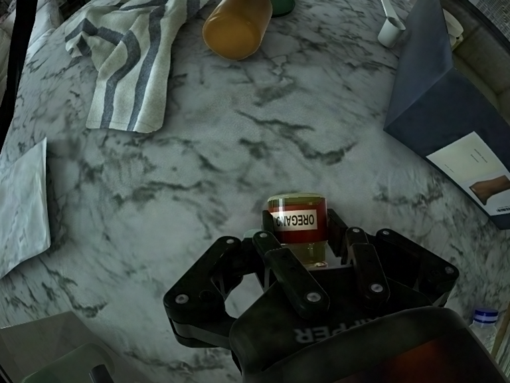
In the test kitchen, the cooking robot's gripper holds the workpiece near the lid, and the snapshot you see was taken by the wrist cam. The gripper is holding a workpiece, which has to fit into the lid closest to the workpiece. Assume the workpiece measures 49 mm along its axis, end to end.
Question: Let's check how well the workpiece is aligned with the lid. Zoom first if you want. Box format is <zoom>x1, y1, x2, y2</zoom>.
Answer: <zoom>240, 170, 370, 300</zoom>
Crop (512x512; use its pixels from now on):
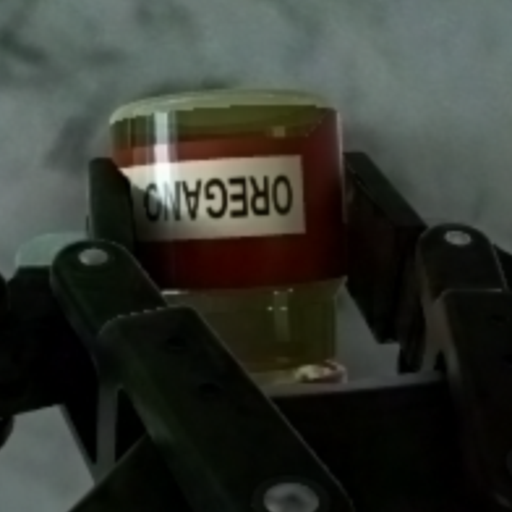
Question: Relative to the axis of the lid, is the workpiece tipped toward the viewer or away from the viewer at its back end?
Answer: toward
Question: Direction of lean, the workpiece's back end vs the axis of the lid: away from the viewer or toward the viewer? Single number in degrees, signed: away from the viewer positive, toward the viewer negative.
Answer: -2
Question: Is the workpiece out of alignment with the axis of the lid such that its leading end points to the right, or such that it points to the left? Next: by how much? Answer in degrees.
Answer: right, 1°
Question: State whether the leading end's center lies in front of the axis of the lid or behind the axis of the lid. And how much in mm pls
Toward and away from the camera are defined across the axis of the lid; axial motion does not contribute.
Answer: Can't tell exactly from this view: probably between 8.0 mm in front and 7.0 mm behind. A closer look or another angle would help.
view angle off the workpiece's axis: 81°
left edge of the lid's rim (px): (128, 374)
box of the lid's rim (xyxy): [128, 357, 337, 389]
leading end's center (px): (233, 357)
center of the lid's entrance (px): (233, 371)
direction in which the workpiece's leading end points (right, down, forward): [0.04, 0.99, -0.16]
